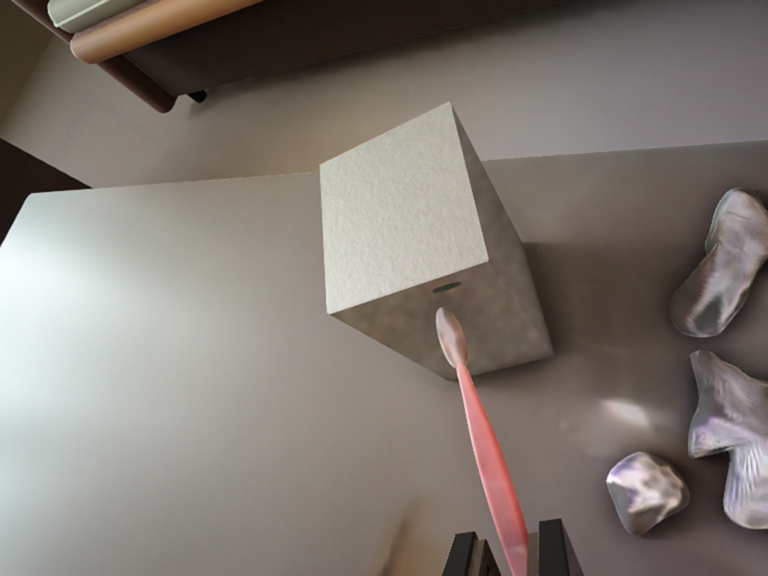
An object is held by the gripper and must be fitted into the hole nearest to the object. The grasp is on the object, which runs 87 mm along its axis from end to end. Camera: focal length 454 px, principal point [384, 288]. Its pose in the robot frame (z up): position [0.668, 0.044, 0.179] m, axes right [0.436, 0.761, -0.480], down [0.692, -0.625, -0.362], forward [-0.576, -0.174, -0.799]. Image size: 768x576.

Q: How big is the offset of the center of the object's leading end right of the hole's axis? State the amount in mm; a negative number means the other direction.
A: -2

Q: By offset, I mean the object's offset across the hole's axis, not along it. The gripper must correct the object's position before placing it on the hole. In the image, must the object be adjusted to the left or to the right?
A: To the right

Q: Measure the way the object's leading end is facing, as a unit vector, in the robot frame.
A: [-0.96, 0.28, 0.02]

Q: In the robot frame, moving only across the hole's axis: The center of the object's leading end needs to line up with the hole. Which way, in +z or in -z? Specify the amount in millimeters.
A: 7 mm +z

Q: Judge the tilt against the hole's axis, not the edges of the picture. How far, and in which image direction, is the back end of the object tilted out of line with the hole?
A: 7° to the right

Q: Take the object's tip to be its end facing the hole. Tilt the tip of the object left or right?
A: Right

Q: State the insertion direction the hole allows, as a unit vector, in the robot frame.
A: [-0.92, 0.39, 0.00]

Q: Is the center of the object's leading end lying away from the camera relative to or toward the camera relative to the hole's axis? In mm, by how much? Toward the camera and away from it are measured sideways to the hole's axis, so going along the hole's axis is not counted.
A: 8 mm away

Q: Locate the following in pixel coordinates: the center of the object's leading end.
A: [441, 308]

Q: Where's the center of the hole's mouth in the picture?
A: [446, 287]

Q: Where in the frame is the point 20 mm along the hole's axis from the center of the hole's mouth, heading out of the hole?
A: [461, 365]

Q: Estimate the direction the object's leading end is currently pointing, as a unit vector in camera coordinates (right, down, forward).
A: [-0.22, -0.85, 0.49]

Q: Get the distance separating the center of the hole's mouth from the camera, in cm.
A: 11.3 cm

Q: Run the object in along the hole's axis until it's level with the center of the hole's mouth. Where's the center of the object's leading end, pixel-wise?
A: [440, 302]
